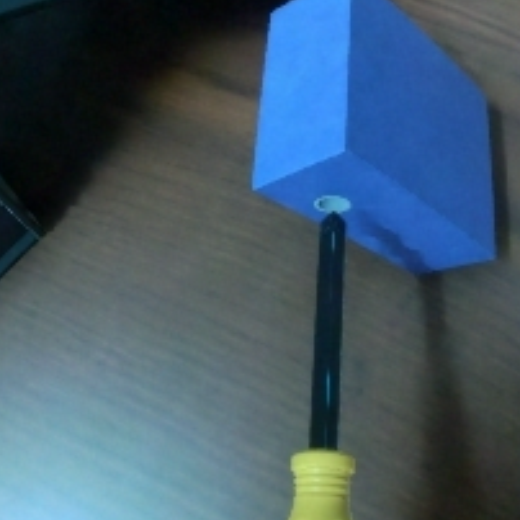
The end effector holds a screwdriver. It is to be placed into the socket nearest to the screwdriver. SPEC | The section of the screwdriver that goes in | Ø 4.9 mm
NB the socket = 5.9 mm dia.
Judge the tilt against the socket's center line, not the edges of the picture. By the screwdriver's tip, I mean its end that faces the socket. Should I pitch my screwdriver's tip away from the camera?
No.
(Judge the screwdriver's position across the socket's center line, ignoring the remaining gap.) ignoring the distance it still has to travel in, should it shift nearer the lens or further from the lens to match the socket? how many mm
further from the lens, 6 mm
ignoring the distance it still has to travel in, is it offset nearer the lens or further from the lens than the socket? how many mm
nearer the lens, 6 mm
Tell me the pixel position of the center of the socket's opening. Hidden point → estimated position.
[332, 204]
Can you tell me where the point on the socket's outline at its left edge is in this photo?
[317, 204]
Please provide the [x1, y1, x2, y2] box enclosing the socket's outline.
[317, 197, 347, 211]
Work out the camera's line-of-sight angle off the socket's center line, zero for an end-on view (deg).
62
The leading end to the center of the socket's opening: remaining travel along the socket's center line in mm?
5 mm
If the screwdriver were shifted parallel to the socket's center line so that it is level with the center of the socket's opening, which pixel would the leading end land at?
[334, 190]
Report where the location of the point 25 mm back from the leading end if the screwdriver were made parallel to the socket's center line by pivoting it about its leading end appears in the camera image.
[328, 337]
